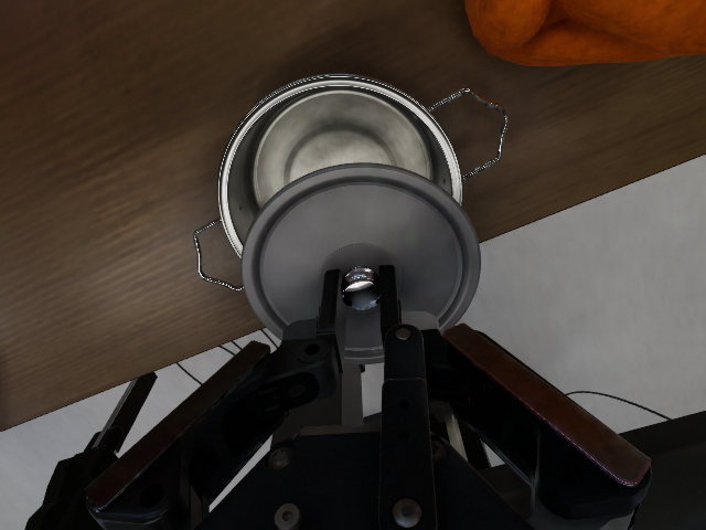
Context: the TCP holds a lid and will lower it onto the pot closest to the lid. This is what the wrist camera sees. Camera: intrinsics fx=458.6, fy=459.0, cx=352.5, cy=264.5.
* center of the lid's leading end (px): (361, 269)
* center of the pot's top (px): (340, 206)
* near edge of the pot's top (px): (338, 72)
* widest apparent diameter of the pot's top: 249 px
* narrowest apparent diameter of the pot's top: 234 px
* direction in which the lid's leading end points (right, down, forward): [-0.01, -0.54, 0.84]
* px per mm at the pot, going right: 2.5
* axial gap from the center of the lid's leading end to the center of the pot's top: 7.3 mm
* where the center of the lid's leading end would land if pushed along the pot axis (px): (361, 261)
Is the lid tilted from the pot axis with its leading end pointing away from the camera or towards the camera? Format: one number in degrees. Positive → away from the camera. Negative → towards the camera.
-5
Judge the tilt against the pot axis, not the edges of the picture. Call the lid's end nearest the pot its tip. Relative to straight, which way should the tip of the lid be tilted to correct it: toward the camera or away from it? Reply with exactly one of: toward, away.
away
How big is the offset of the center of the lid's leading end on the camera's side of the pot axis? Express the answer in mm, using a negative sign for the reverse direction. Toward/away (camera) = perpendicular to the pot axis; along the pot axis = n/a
-25.0
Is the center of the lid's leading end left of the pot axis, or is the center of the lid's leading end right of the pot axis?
right
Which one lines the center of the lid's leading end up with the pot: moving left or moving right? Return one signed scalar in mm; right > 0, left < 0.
-8.4
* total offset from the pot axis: 26.4 mm
